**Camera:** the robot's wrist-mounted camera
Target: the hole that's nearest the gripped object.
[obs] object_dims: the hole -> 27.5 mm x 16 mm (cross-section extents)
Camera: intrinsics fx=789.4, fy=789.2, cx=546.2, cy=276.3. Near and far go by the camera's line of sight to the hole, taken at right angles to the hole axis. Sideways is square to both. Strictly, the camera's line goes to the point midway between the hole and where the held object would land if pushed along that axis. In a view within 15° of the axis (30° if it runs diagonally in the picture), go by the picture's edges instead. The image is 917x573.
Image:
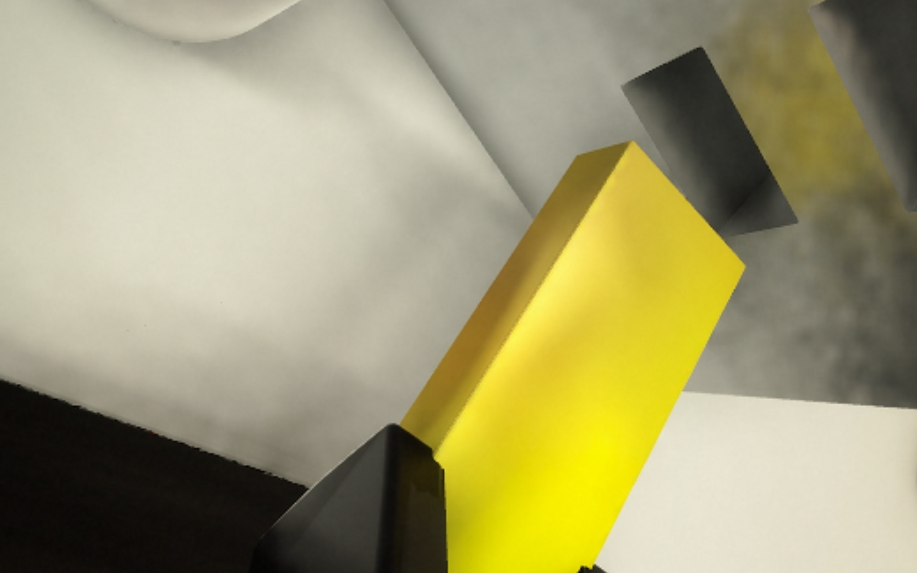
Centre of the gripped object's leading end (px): (662, 206)
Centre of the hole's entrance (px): (707, 152)
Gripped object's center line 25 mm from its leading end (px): (571, 361)
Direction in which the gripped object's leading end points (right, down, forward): [0.50, -0.79, 0.36]
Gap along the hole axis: 8.6 mm
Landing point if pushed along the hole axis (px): (696, 170)
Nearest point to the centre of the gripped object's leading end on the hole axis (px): (672, 189)

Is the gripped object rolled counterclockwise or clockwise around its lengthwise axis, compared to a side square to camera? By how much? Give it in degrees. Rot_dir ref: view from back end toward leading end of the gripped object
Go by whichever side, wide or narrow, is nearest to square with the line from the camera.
31.7° clockwise

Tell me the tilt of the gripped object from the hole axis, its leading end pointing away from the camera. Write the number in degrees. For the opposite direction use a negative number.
-7.8

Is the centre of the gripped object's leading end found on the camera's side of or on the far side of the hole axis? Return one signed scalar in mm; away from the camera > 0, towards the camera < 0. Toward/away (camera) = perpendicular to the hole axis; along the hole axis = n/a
4.0

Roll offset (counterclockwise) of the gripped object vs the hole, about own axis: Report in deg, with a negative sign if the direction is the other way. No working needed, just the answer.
-0.6

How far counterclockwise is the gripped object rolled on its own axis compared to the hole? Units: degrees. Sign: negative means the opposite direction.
-0.6

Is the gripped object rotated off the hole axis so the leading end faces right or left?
Left
